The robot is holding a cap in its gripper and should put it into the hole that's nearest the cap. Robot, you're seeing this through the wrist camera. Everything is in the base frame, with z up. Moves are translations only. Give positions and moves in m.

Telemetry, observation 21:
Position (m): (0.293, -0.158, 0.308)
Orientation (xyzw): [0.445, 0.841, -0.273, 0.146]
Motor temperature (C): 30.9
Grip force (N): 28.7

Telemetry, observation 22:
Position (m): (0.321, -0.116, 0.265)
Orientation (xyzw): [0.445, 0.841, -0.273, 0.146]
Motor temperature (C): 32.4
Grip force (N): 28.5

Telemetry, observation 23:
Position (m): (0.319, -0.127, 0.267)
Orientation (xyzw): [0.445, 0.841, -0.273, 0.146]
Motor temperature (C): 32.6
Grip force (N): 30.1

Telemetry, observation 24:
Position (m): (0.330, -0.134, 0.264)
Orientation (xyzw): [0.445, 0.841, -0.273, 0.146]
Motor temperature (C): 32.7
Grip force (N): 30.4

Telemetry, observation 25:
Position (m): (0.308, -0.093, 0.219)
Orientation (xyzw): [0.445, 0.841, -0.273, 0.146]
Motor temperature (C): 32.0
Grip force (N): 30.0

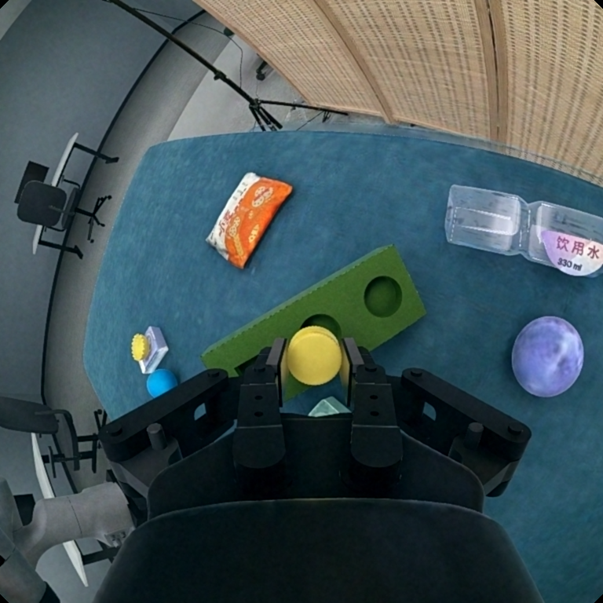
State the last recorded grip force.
30.0 N
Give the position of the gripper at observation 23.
(0.319, -0.127, 0.267)
